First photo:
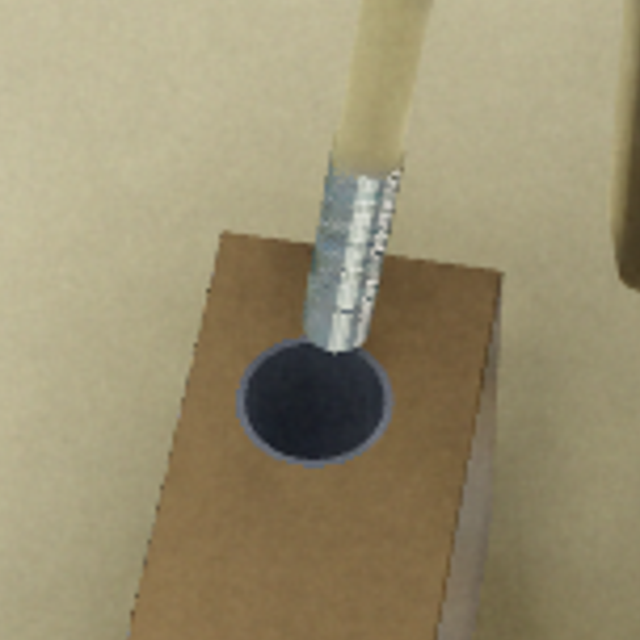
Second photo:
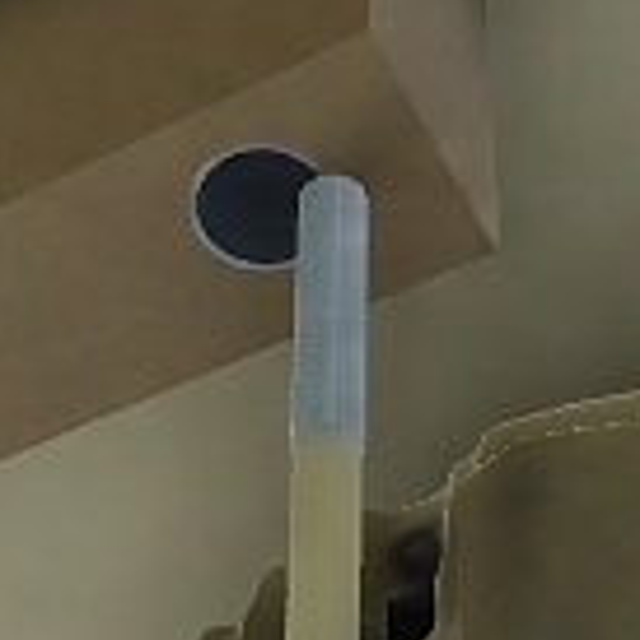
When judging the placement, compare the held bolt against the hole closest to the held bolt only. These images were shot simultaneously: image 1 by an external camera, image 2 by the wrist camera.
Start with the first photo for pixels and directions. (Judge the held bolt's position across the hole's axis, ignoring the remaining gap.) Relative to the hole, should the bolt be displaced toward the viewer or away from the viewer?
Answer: Toward the viewer
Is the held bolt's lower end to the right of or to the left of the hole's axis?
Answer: Right
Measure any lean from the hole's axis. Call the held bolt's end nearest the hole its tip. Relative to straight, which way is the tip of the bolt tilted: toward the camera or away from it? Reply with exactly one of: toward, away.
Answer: away
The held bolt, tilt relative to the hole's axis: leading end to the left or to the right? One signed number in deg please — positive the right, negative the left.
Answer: -6
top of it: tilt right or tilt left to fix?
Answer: left
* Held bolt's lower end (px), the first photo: (335, 326)
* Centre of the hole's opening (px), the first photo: (314, 400)
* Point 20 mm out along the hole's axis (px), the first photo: (309, 241)
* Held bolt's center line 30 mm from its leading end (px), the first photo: (377, 100)
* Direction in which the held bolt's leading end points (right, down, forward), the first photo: [-0.22, 0.45, 0.87]
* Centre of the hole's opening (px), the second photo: (263, 208)
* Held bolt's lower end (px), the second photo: (333, 194)
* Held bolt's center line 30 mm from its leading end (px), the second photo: (325, 518)
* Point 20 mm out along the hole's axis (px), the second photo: (248, 382)
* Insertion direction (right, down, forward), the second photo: [0.03, -0.71, 0.70]
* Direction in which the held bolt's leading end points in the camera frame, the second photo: [0.02, -0.79, 0.61]
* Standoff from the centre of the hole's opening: 1.4 mm
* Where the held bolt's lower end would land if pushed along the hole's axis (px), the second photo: (333, 183)
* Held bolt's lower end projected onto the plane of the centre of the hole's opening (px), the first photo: (335, 337)
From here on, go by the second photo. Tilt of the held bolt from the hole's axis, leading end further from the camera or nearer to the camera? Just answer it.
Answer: Nearer
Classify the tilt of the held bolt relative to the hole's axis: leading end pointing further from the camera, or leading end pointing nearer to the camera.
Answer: Nearer
